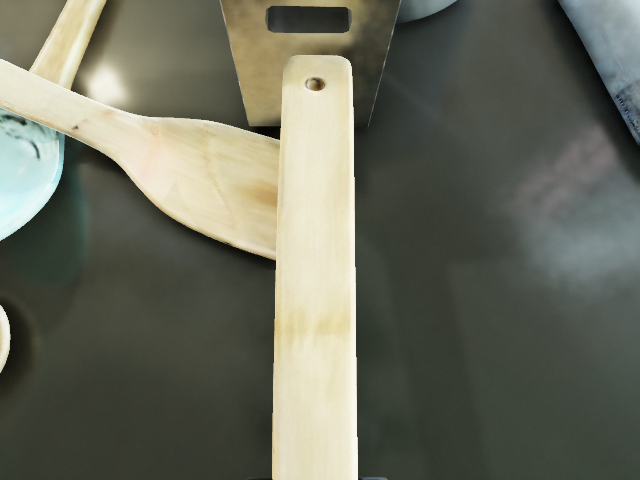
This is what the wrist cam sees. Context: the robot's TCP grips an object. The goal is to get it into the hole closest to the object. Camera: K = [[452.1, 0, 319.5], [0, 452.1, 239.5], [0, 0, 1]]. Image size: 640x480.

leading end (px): (317, 60)
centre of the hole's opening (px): (308, 20)
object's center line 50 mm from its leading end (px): (317, 166)
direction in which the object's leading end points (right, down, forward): [0.00, -0.89, 0.45]
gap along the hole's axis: 5 mm
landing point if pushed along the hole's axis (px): (317, 49)
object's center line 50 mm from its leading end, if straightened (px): (318, 180)
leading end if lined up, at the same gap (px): (308, 32)
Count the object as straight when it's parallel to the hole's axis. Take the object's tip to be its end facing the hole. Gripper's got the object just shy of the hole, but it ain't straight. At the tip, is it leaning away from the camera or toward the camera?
Away
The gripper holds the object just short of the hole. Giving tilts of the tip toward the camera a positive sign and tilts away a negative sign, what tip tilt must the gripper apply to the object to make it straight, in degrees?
+11°
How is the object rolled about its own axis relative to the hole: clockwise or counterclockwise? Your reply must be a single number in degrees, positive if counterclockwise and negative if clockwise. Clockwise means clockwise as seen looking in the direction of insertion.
1
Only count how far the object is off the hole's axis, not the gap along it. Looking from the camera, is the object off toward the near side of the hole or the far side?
Far side
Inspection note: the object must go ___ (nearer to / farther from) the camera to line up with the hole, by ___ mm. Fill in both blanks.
Nearer to, 15 mm
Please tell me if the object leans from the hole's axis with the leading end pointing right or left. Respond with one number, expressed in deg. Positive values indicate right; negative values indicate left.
1
